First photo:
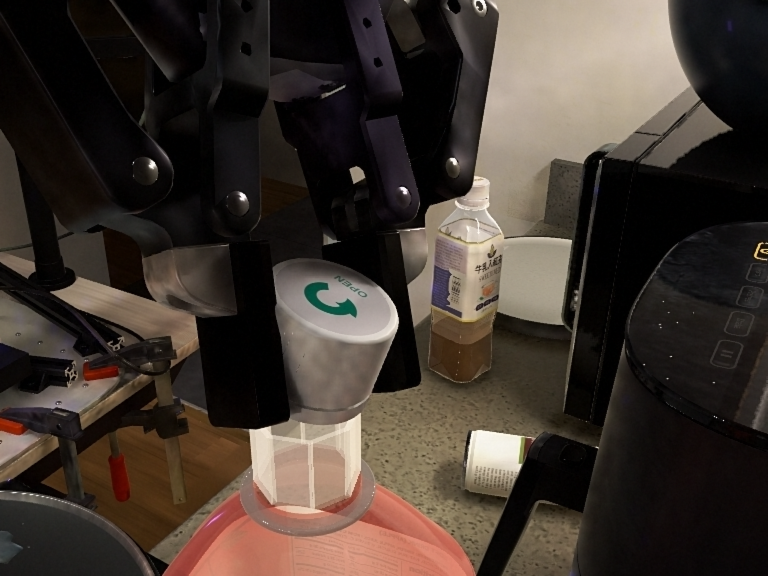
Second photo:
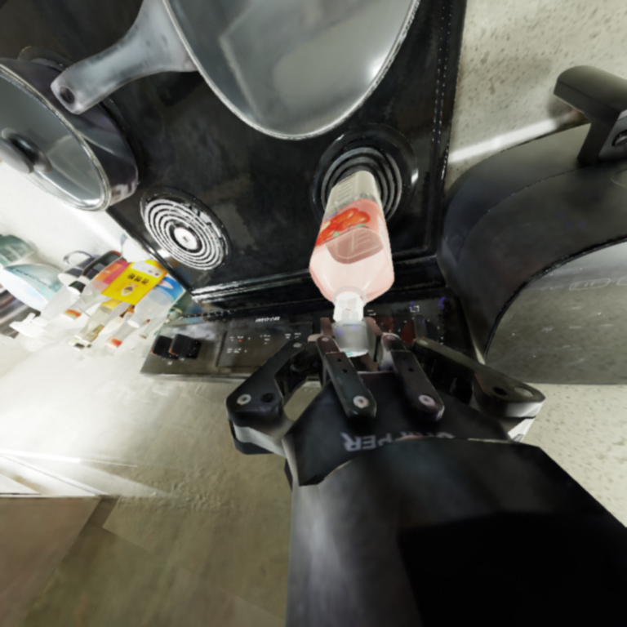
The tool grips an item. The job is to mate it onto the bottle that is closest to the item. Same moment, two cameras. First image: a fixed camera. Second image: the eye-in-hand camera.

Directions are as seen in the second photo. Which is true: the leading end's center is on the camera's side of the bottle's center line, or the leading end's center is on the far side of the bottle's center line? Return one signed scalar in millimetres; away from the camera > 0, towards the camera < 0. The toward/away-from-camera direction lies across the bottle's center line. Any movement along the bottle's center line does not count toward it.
0.1

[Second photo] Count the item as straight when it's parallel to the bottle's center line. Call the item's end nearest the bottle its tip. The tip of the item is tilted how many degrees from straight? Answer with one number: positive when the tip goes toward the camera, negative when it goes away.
+16°

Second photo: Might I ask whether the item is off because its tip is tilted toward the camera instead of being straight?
Yes
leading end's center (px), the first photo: (303, 376)
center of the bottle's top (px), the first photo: (304, 409)
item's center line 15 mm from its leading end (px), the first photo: (322, 325)
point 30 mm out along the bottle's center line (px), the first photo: (301, 296)
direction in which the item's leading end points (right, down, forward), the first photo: [-0.34, 0.80, 0.50]
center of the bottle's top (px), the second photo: (347, 317)
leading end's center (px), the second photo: (346, 326)
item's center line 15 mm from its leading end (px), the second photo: (348, 343)
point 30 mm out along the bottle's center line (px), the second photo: (345, 346)
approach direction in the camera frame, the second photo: [0.16, -0.75, 0.64]
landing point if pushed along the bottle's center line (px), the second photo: (347, 317)
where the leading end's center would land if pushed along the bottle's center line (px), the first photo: (304, 410)

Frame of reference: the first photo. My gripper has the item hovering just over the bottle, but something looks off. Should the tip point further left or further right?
Further right.

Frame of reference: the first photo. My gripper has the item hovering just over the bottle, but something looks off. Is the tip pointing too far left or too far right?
Too far left.
